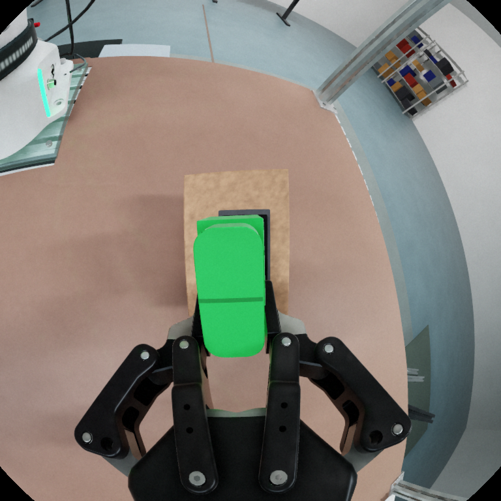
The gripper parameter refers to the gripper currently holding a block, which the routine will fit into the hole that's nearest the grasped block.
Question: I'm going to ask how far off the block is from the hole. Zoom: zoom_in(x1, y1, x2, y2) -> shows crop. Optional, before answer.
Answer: zoom_in(150, 190, 310, 350)
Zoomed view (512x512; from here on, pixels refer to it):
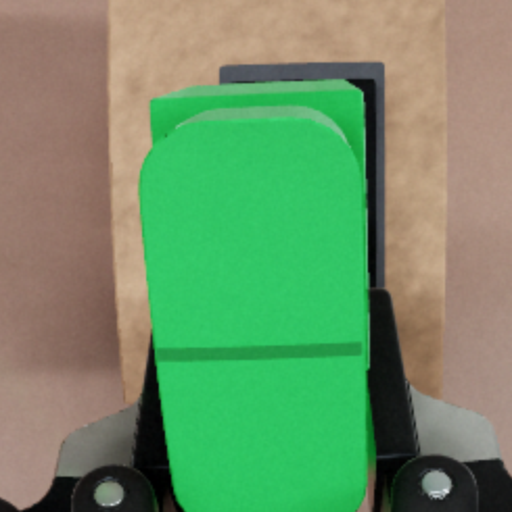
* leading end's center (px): (273, 239)
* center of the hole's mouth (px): (301, 219)
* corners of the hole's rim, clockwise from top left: (227, 81), (375, 78), (375, 354), (234, 348)
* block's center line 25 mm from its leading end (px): (268, 277)
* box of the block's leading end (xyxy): [186, 79, 355, 383]
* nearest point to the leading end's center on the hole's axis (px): (274, 240)
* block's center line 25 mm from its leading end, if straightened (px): (242, 263)
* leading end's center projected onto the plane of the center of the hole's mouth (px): (301, 218)

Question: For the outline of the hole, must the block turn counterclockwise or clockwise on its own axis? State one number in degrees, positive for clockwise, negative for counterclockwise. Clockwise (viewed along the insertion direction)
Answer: 1

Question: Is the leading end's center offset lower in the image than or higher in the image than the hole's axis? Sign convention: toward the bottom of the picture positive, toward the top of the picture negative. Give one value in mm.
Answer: -0.1

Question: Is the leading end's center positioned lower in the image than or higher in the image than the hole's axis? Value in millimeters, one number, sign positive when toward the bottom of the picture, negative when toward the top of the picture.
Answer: -0.1

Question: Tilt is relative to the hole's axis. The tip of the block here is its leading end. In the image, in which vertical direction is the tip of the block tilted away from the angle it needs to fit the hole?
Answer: Up

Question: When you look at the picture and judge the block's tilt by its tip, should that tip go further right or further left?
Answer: The tip should go further right.

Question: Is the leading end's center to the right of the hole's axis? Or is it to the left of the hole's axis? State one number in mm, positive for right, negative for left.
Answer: 0.0

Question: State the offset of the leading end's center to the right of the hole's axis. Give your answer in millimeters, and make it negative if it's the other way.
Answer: 0.0
